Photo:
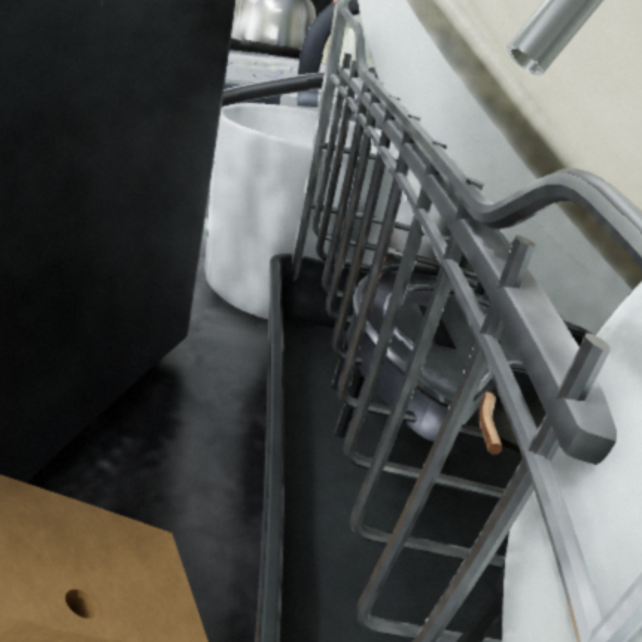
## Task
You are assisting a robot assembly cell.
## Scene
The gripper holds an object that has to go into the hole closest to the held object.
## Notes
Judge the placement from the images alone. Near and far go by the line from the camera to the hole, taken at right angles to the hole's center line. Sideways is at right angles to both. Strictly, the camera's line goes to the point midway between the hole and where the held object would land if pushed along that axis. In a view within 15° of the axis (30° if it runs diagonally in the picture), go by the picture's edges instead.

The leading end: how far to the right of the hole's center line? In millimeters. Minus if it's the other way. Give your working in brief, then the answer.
Leading end at [524, 59], hole at [81, 603]
Gap along the axis ≈ 123.2 mm
Pushed straight in, it lands at [93, 605]
Its miss has a component of 10.1 px right
Scale that way ≈ 5.09 px/mm
Offset = 10.1 / 5.09 = 2.0 mm
=> 2.0

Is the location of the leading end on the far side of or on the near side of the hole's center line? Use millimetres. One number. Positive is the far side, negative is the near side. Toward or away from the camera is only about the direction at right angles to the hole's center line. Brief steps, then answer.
Leading end at [524, 59], hole at [81, 603]
Gap along the axis ≈ 123.2 mm
Pushed straight in, it lands at [93, 605]
Its miss has a component of 5.7 px to the far side
Scale that way ≈ 3.09 px/mm
Offset = 5.7 / 3.09 = 1.8 mm
=> 1.8

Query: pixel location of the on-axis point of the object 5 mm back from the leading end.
[541, 39]

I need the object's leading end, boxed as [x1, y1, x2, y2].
[505, 44, 543, 75]

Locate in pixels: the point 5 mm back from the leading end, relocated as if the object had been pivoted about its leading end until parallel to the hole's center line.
[541, 39]
